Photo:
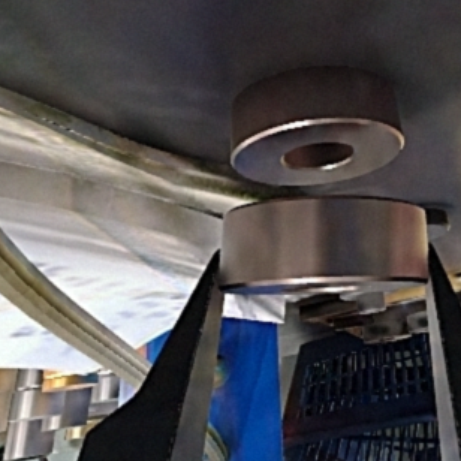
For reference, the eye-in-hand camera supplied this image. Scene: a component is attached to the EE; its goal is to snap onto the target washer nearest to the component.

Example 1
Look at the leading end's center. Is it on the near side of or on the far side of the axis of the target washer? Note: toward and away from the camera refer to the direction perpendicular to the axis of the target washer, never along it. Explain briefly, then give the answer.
Leading end at [325, 213], target washer at [319, 157]
Gap along the axis ≈ 15.8 mm
Pushed straight on, it lands at [318, 139]
Its miss has a component of 18.1 px to the near side
Scale that way ≈ 1.65 px/mm
Offset = 18.1 / 1.65 = 11.0 mm
Answer: near side
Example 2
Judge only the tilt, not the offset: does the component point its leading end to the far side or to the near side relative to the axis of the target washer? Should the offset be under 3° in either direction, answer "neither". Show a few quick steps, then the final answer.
Leading end at [325, 213]
10 mm back along its center line: [325, 268]
If it were straight, that would be at [330, 267]
The difference has a component of 1.1 px to the far side
At about 1.06 px/mm, that's 1.1 / 1.06 = 1.0 mm
Its tail end leans asin(1.0 / 10) = 6° that way, so its leading end points to the near side
Answer: near side
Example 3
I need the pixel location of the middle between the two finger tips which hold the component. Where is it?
[325, 251]
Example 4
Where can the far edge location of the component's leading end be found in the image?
[327, 228]
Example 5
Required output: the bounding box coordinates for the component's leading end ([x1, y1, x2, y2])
[224, 194, 424, 228]
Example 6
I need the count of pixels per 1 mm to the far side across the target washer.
1.5
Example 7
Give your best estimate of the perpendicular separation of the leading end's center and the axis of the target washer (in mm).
11.0 mm
